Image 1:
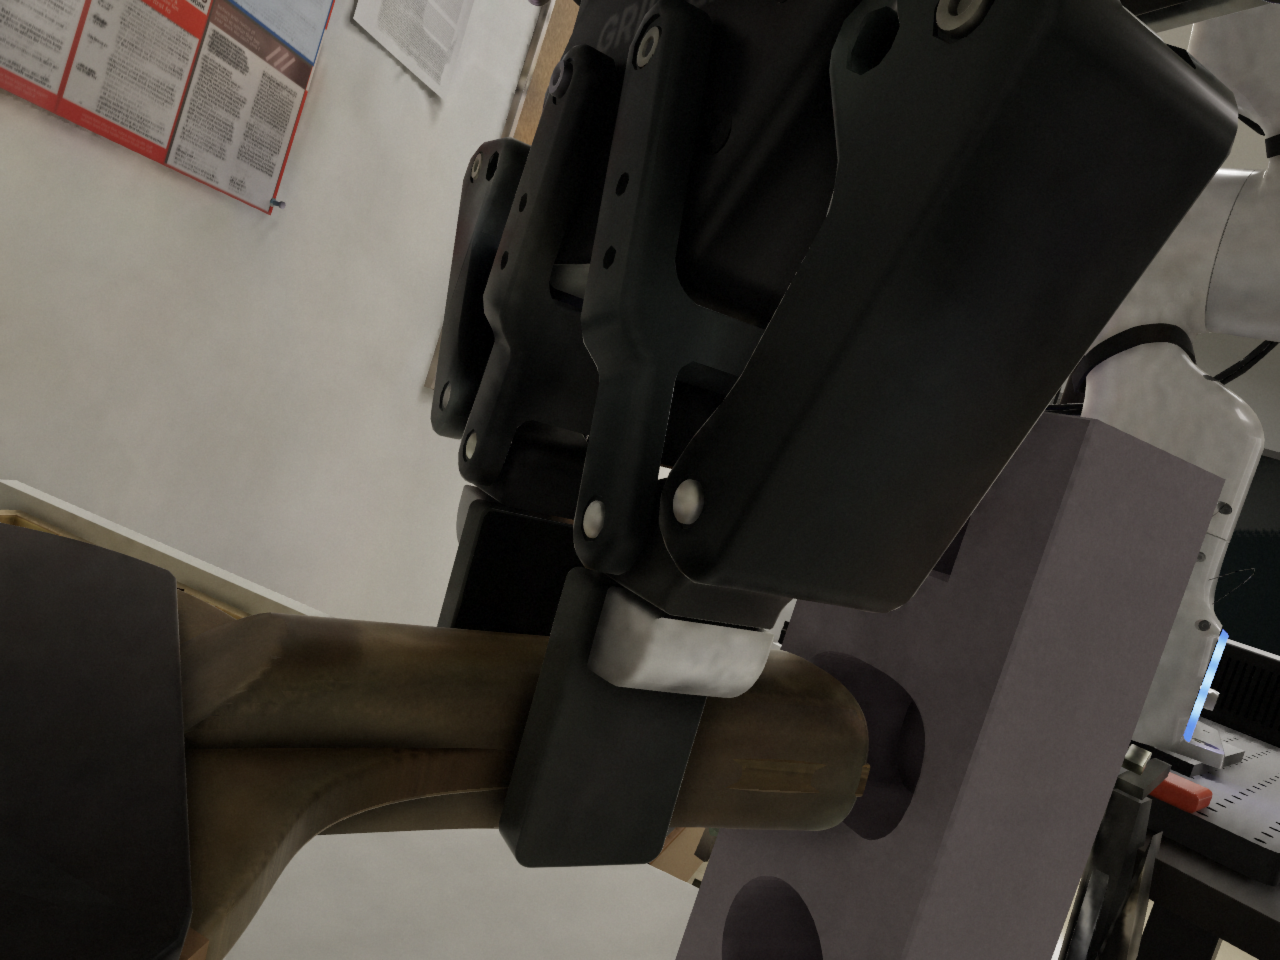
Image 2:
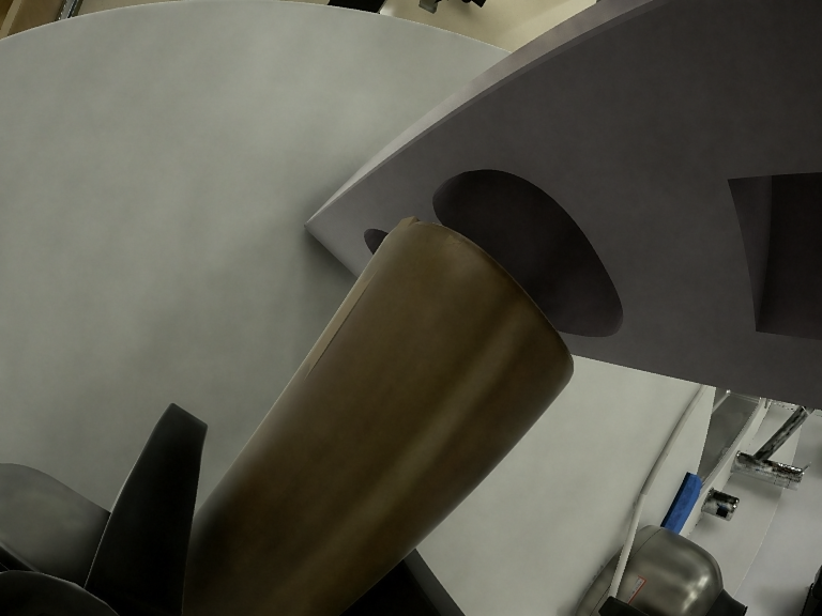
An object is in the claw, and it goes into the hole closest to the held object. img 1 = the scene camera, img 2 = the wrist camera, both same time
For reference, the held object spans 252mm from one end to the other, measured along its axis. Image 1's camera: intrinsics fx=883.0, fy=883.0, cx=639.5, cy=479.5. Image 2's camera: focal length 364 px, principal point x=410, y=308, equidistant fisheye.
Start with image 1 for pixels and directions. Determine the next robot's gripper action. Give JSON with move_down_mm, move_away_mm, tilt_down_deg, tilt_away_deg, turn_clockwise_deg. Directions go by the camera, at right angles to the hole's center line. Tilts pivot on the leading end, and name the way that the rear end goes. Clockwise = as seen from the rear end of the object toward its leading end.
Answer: {"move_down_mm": -0.3, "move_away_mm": -1.9, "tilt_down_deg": -5, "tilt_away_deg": 0, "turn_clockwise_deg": 0}
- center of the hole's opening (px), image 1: x=845, y=739
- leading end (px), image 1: x=804, y=735
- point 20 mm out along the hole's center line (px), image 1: x=759, y=727
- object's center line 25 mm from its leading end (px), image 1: x=687, y=732
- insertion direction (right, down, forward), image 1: [0.84, 0.25, 0.47]
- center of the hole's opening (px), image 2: x=526, y=265
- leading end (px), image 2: x=489, y=297
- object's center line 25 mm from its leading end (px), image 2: x=380, y=433
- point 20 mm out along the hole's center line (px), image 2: x=452, y=370
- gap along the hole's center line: 8.1 mm
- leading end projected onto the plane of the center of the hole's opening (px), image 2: x=517, y=257
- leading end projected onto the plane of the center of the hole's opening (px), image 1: x=838, y=740
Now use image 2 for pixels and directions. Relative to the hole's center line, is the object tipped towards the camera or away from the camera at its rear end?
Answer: away
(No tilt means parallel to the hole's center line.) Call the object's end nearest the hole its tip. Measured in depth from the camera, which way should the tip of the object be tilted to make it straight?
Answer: Away from the camera
